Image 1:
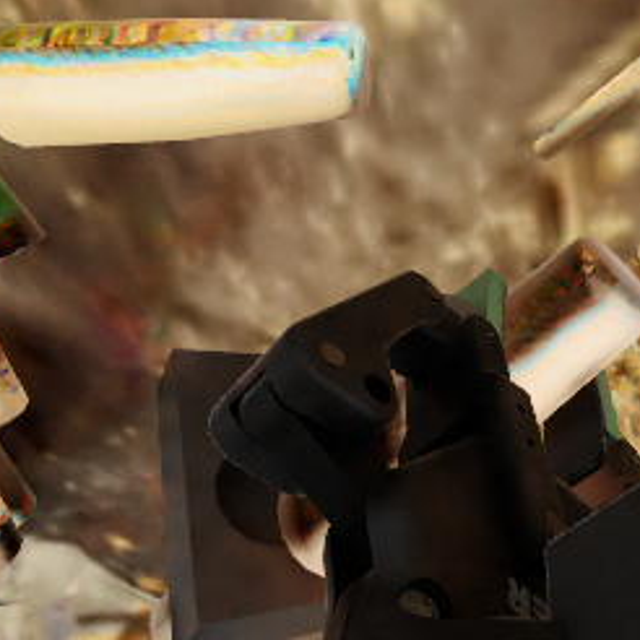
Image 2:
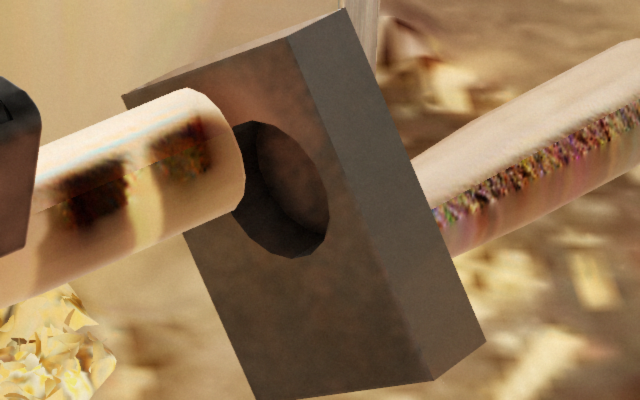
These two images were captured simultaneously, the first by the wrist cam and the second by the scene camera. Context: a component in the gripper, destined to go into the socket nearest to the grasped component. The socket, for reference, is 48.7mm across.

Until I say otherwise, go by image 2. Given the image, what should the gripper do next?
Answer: Swing the component's tail end 5 deg down in the image and 12 deg toward the camera, pivoting on its leading end. Move the component 22.3 mm down in the image and 9.8 mm toward the camera. Then guide it straight in.
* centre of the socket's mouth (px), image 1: (275, 488)
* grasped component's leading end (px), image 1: (323, 523)
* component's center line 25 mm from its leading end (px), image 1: (362, 489)
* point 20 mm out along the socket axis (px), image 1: (293, 459)
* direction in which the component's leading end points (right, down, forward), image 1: [-0.66, 0.66, 0.35]
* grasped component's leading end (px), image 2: (208, 148)
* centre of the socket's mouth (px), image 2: (272, 190)
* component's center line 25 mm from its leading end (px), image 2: (145, 175)
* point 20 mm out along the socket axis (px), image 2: (231, 213)
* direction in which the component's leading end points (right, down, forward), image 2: [0.79, -0.37, 0.49]
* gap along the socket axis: 7.0 mm
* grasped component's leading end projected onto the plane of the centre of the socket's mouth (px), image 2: (222, 140)
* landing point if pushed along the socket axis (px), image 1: (316, 532)
